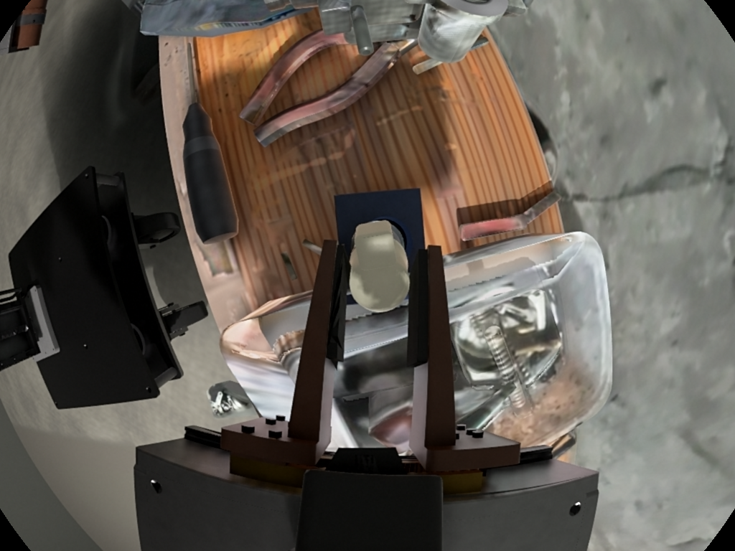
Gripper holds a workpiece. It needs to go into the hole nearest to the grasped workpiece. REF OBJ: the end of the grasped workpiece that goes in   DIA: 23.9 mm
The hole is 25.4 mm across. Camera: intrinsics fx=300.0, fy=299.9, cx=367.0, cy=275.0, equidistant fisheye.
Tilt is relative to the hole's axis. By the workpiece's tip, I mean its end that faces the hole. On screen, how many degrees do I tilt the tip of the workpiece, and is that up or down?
19°, down

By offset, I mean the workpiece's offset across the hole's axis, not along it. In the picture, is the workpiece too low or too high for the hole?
It's too low in the picture.

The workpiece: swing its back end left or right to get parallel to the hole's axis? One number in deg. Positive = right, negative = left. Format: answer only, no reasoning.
0
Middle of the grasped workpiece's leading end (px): [377, 246]
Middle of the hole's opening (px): [385, 243]
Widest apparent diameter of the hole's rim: 54 px
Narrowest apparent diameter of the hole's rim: 53 px
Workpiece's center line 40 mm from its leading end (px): [379, 289]
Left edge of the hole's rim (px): [358, 243]
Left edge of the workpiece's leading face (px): [351, 246]
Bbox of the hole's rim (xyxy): [358, 216, 412, 270]
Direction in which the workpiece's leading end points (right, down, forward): [0.01, -0.45, 0.89]
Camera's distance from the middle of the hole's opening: 14.2 cm

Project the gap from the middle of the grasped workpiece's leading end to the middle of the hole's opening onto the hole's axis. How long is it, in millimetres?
Hard to tell from nearly end-on: probably 0 to 9 mm. A side view would settle it.
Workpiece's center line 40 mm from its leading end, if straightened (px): [380, 251]
